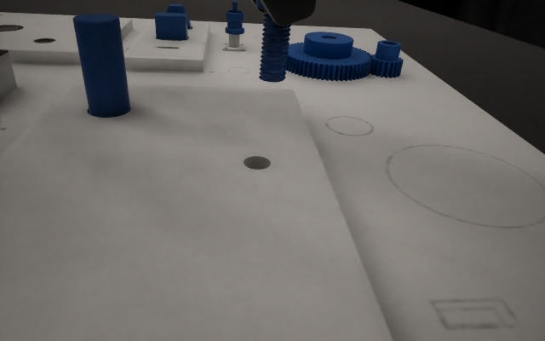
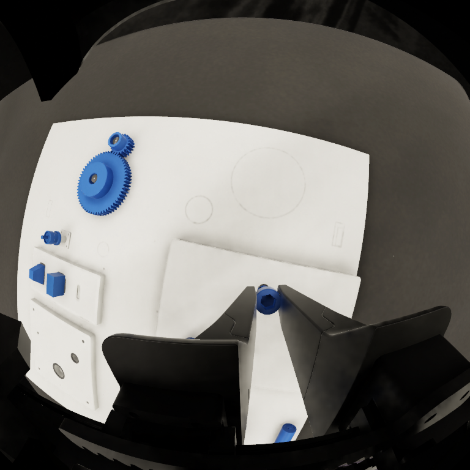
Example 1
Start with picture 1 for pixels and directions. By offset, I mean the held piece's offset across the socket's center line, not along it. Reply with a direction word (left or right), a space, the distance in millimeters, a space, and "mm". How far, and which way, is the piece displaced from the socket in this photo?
right 3.4 mm
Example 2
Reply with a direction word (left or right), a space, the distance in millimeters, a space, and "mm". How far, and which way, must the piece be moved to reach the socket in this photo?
left 3.4 mm
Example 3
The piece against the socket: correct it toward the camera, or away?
toward the camera
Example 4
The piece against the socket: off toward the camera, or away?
away
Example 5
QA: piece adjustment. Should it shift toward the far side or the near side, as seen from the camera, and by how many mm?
Near side, 2.9 mm
